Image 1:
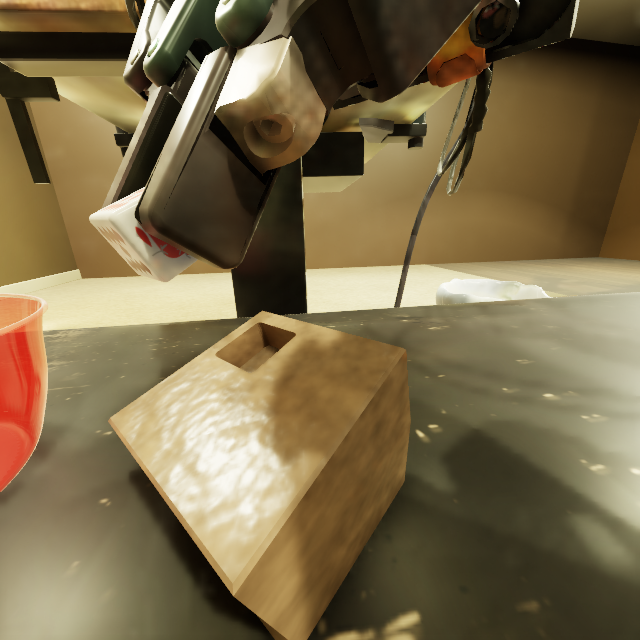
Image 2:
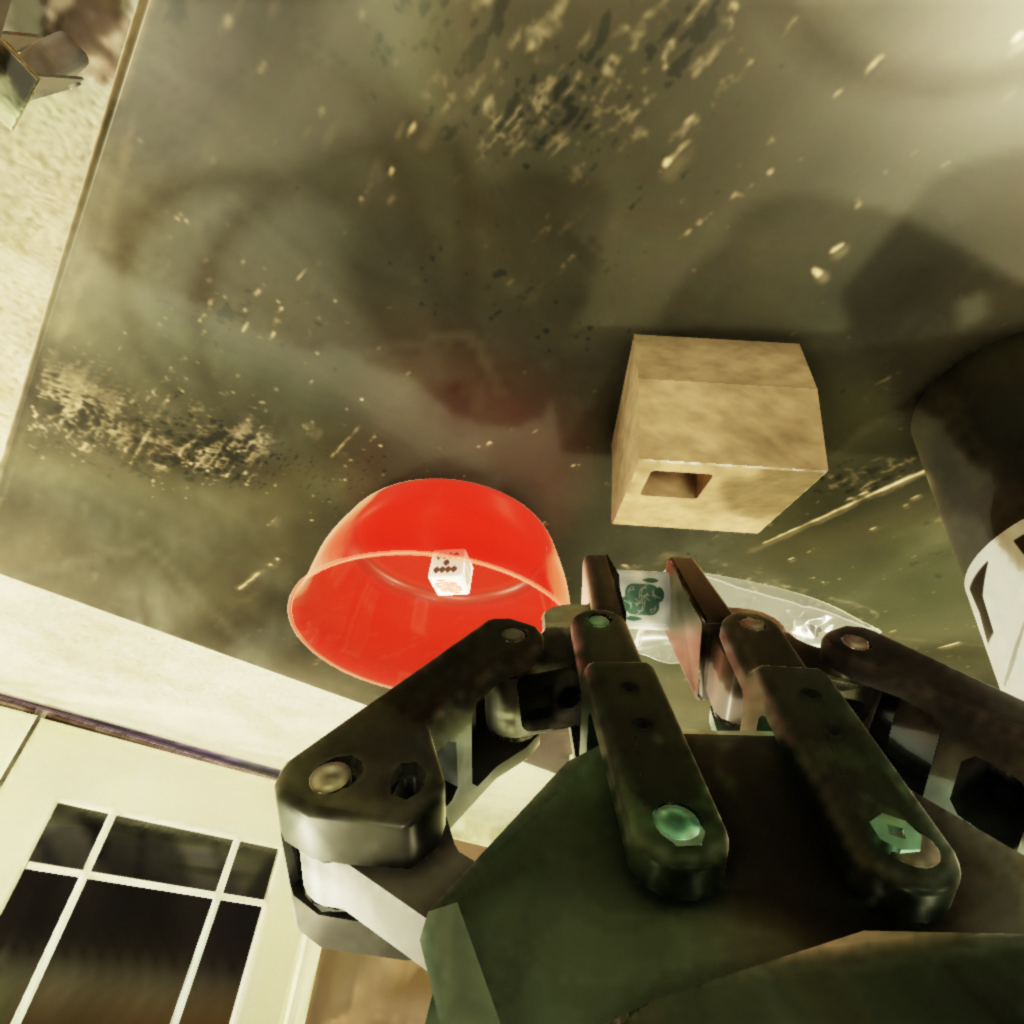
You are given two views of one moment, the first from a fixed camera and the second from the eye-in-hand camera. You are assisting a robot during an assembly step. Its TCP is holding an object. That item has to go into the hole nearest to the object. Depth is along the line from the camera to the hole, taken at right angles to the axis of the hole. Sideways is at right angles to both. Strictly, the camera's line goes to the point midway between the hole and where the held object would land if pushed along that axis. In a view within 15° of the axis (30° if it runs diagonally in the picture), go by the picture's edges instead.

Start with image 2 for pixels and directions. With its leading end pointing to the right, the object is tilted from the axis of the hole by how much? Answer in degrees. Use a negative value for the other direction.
1

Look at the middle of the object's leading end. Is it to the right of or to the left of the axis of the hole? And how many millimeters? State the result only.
Left, 11 mm

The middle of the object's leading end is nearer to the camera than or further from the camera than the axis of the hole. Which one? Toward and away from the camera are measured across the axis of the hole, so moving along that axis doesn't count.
Further

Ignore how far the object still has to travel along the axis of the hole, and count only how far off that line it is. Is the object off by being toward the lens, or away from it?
Away from the lens, 2 mm.

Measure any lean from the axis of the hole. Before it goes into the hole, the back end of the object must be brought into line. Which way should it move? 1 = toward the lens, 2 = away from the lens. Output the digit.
1

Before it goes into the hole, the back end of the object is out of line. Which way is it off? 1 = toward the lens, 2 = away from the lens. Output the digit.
2

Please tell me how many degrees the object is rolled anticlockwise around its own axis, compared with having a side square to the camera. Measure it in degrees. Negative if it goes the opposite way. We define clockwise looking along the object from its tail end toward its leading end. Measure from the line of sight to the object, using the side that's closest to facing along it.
-11
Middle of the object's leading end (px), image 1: (179, 261)
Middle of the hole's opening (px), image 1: (255, 344)
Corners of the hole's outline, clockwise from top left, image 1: (213, 354), (258, 321), (298, 333), (251, 374)
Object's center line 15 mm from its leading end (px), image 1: (134, 201)
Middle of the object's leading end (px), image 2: (636, 572)
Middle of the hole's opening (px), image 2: (674, 485)
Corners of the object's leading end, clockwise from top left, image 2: (604, 573), (613, 568), (671, 571), (658, 576)
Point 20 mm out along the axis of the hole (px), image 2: (676, 549)
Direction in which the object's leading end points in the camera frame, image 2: [0.05, -0.98, 0.19]
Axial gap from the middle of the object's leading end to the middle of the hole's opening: 26 mm
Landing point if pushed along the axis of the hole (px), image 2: (636, 489)
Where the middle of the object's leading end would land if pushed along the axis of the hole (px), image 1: (221, 344)
